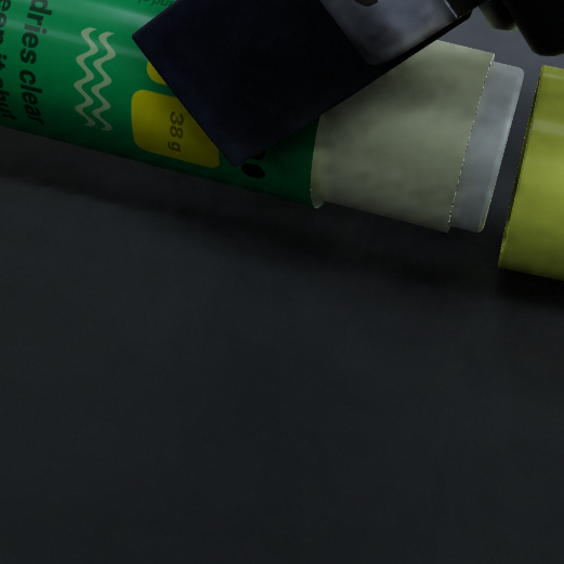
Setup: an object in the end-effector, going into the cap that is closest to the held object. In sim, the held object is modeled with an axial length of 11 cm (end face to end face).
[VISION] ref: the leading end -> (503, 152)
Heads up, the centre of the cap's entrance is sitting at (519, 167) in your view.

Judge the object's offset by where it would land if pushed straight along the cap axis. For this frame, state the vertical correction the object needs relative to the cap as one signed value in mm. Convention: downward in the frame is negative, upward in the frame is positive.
-1.7 mm
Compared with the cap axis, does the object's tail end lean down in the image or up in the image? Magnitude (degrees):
up, 3°
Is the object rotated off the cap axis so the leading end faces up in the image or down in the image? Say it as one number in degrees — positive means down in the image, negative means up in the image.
3
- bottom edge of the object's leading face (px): (481, 233)
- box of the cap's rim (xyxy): [500, 74, 540, 257]
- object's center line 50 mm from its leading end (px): (184, 73)
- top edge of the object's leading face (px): (525, 69)
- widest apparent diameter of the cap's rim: 187 px
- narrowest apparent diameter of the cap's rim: 4 px
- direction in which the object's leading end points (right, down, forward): [0.96, 0.26, -0.10]
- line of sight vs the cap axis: 89°
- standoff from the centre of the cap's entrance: 2.8 mm
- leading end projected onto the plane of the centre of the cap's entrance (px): (522, 156)
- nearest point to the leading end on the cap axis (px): (501, 163)
